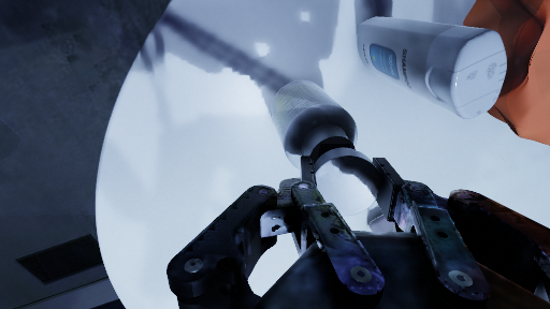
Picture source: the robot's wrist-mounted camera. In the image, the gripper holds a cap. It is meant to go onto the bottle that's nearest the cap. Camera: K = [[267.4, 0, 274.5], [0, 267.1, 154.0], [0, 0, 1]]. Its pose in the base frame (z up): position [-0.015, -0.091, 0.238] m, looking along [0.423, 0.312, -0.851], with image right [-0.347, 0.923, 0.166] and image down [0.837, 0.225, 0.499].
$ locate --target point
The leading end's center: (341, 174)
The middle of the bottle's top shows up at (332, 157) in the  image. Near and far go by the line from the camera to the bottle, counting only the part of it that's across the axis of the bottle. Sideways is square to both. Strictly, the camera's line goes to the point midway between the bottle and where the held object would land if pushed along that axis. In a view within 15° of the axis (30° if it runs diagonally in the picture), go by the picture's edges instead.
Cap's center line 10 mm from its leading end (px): (343, 182)

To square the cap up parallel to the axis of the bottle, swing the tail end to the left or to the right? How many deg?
6.1 degrees right

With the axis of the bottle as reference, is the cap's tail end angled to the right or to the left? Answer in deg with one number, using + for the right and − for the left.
-6.1
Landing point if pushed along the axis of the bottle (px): (333, 162)

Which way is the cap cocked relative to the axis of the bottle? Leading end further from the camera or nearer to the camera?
Further

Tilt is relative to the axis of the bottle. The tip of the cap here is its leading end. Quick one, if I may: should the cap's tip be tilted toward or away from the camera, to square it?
Toward
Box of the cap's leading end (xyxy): [312, 147, 370, 199]
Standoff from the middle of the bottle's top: 14.1 mm
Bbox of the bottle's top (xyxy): [309, 136, 355, 177]

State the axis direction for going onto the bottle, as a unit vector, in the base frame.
[0.00, 0.00, -1.00]

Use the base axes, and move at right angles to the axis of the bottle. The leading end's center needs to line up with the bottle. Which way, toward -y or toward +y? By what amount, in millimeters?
2.2 mm -y

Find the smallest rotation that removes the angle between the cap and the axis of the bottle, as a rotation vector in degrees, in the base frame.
[-15, 3, 0]

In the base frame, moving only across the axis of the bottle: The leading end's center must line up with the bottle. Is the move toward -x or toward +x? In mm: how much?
3.5 mm -x
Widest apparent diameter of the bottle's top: 50 px
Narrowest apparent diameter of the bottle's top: 39 px

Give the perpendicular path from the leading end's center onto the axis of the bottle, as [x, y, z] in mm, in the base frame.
[-3.5, -2.2, 0.0]

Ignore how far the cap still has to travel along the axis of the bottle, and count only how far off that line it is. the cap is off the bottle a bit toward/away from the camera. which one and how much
away, 3.8 mm

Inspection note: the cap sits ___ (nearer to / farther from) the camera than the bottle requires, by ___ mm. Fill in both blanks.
Farther from, 3.8 mm
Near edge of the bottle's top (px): (321, 141)
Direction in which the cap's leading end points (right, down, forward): [0.06, -0.37, 0.93]
